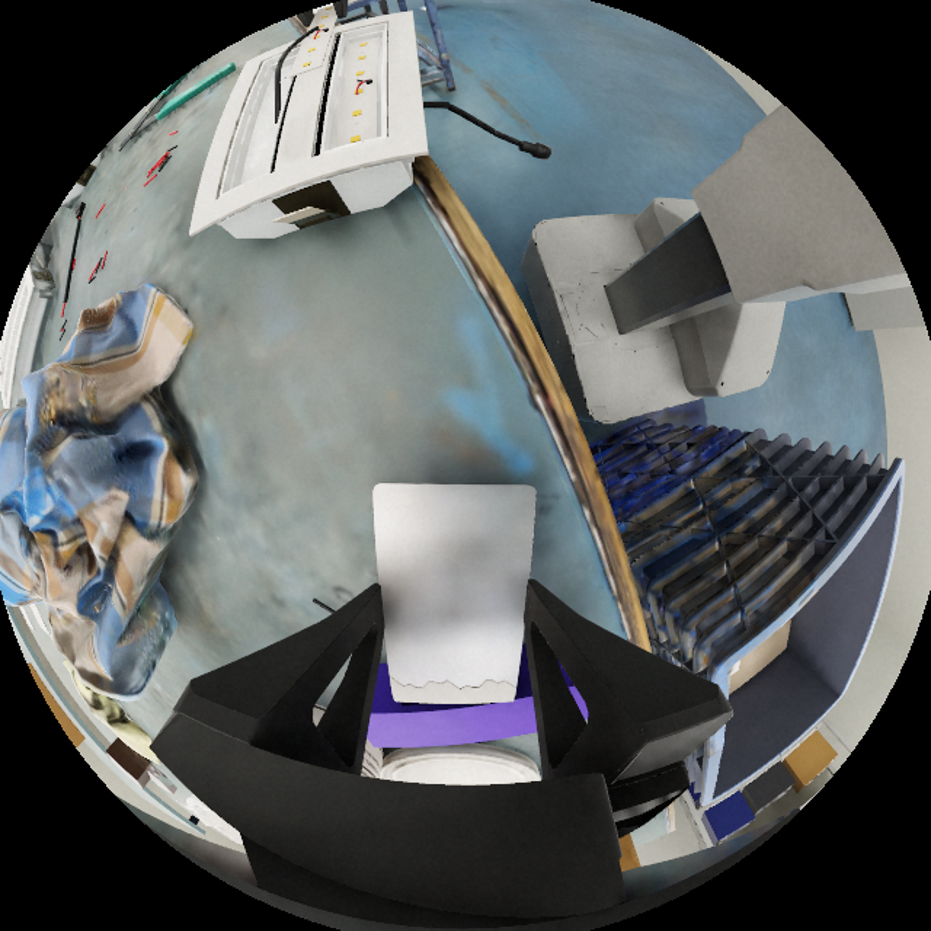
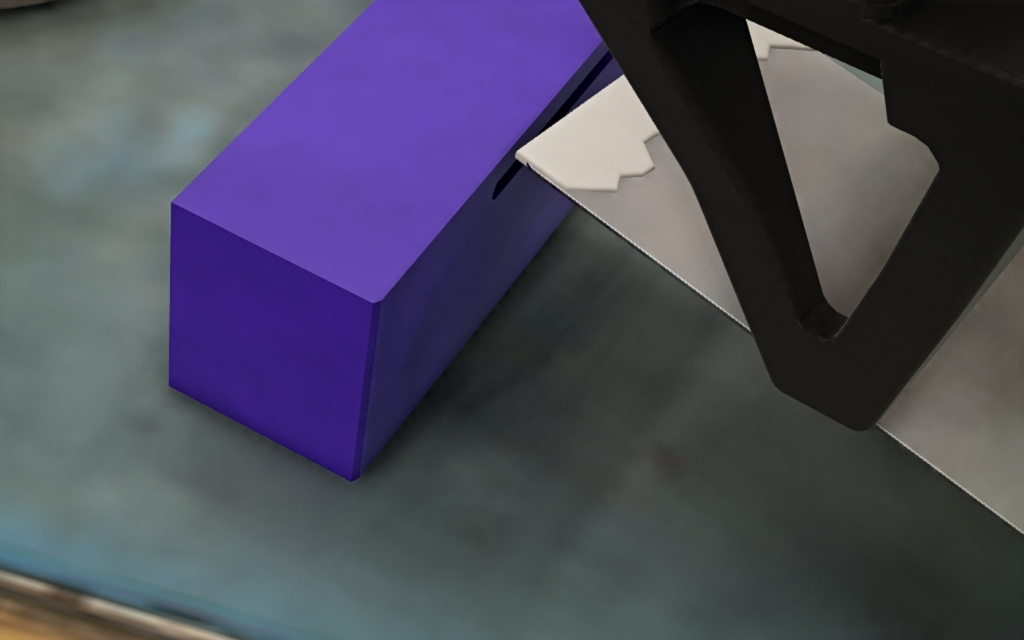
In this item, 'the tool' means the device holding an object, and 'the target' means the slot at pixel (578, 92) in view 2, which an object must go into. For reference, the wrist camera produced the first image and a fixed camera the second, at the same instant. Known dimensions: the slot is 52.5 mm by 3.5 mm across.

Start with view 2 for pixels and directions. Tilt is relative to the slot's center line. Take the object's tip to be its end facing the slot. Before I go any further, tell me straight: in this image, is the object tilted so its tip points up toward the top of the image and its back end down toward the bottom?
Yes

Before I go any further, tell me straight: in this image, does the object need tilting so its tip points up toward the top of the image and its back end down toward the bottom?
No

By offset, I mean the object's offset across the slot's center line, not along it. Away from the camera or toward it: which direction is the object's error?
Toward the camera.

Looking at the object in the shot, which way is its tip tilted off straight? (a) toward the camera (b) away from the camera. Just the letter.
b

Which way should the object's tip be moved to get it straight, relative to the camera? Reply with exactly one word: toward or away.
toward

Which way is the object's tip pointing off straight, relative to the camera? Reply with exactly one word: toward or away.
away

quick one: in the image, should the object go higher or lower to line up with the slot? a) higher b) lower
b
